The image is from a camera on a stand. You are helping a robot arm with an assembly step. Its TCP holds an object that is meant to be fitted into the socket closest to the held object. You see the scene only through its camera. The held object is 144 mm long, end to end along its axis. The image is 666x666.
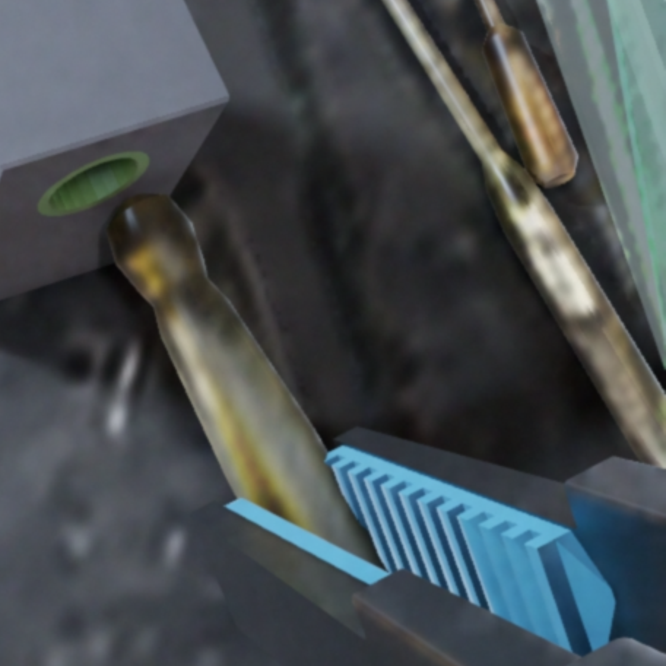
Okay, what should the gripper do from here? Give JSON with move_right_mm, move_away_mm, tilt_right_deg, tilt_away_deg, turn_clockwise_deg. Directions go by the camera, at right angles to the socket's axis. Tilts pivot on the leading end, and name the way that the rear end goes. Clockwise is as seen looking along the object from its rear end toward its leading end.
{"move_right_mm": -3.5, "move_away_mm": -9.4, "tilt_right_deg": -3, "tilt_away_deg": 0, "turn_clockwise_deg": 0}

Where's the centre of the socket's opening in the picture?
(93, 184)

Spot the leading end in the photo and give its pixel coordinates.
(132, 202)

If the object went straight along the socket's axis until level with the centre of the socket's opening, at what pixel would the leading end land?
(128, 194)
